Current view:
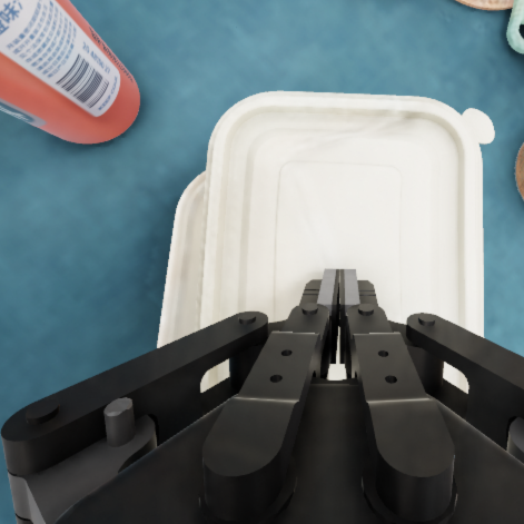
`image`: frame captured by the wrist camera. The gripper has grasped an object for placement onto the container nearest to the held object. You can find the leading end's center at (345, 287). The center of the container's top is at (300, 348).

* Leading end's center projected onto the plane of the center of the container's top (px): (334, 282)

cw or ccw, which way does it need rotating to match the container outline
cw

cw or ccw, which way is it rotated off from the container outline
ccw

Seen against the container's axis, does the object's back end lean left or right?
Left

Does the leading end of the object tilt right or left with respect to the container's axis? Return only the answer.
Right

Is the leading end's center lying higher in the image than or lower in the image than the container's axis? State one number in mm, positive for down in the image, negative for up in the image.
-32.9
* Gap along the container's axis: 22.8 mm
